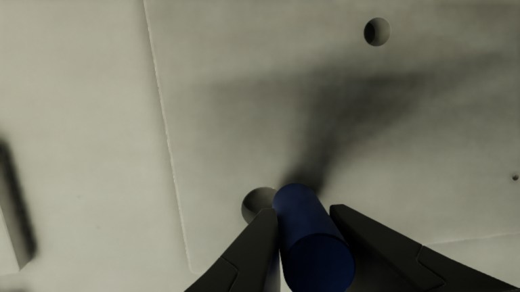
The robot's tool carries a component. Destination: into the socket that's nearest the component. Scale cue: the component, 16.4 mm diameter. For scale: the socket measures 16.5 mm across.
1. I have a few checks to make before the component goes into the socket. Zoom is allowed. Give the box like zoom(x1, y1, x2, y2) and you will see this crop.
zoom(220, 122, 390, 292)
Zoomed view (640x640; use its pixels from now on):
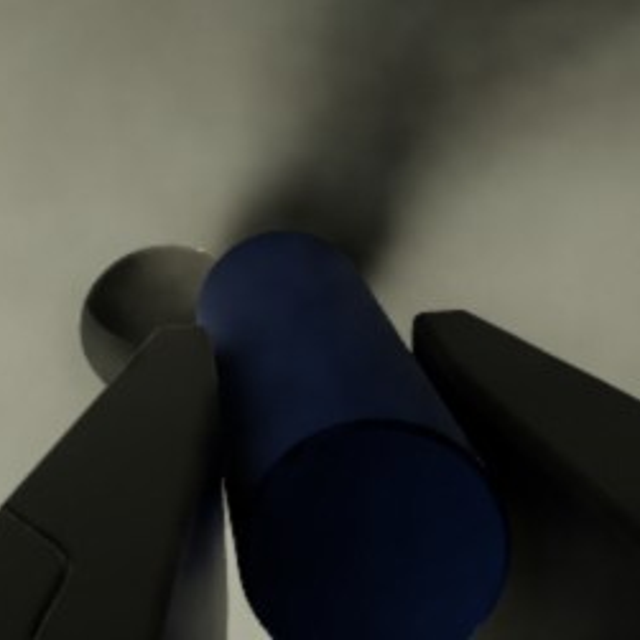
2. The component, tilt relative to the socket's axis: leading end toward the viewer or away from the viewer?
Away
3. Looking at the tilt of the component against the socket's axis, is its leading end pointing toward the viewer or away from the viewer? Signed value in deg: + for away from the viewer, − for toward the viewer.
7.5
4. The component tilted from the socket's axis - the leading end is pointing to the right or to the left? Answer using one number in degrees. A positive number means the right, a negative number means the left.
0.9
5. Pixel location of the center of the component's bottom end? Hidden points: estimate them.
(282, 313)
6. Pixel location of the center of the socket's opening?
(167, 326)
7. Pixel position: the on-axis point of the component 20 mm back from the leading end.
(310, 386)
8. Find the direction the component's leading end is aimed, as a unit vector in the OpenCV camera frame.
[-0.02, -0.13, 0.99]
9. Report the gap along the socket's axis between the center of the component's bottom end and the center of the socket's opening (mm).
4.7
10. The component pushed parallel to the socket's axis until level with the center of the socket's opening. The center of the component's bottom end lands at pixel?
(274, 294)
